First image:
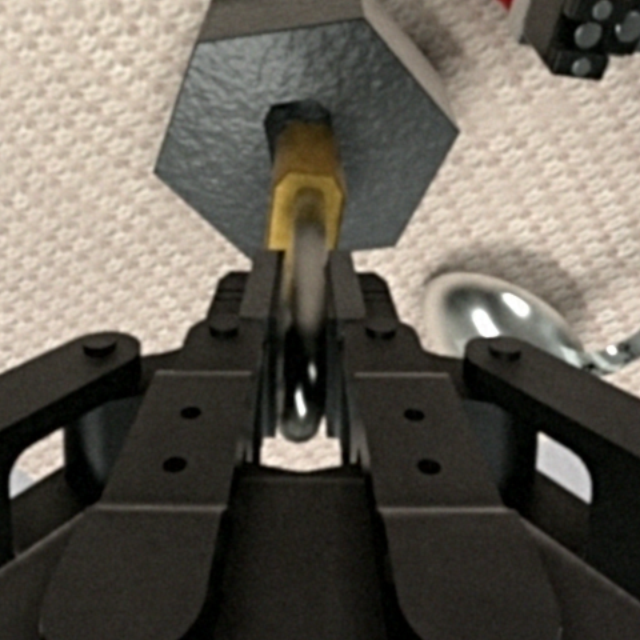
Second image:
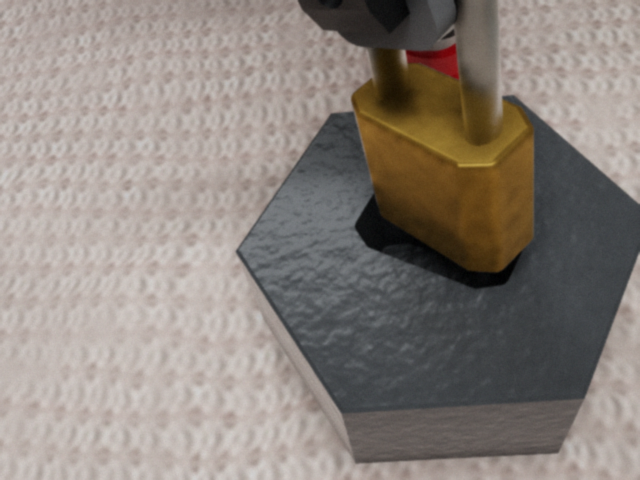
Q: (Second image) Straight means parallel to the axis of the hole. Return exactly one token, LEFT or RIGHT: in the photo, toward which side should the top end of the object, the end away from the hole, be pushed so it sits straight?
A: RIGHT

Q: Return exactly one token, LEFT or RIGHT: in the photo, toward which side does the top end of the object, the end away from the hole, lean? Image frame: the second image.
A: LEFT

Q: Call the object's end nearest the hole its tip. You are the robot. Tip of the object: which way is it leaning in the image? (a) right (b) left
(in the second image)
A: a

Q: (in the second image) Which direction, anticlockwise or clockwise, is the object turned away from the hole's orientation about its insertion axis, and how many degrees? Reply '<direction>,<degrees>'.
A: clockwise,17

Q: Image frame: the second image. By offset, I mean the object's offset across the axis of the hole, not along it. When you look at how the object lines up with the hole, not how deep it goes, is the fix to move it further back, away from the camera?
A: Yes

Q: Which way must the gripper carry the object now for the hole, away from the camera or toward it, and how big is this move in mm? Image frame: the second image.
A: Away from the camera, 1.5 mm.

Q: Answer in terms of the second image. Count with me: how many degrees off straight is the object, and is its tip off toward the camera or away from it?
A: 5 degrees, toward the camera.

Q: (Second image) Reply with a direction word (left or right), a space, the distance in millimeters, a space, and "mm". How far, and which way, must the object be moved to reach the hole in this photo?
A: left 2.7 mm

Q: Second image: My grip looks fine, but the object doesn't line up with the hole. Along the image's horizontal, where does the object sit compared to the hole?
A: To the right of it.

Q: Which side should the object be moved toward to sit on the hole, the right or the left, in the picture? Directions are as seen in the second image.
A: left

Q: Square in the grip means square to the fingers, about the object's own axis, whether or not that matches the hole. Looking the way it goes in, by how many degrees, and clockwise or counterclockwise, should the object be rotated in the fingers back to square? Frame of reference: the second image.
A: It should be rotated 7° counterclockwise back to square.
